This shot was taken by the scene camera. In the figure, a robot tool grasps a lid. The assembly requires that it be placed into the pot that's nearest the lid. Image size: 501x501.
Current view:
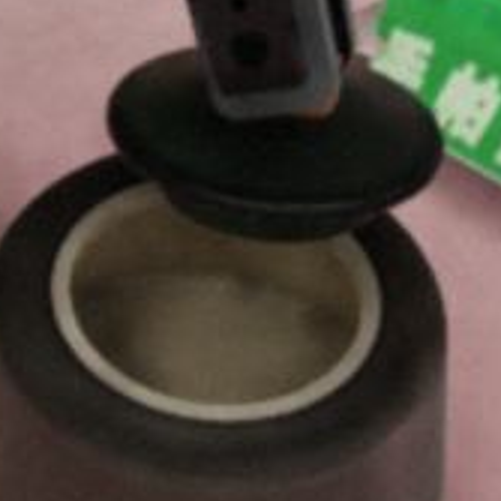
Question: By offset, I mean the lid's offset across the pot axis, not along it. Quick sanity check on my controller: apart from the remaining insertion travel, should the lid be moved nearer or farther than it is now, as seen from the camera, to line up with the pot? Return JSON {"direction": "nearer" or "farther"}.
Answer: {"direction": "nearer"}
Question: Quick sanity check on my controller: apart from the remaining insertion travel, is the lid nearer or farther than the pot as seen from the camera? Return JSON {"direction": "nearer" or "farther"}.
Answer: {"direction": "farther"}
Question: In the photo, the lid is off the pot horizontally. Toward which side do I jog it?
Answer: The left side
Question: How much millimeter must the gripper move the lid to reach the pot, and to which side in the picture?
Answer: 6.8 mm to the left
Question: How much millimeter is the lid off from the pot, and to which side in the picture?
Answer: 6.8 mm to the right
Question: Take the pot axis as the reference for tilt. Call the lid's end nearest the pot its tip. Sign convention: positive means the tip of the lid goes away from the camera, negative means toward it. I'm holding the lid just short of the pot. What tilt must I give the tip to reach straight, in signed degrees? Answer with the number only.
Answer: 13
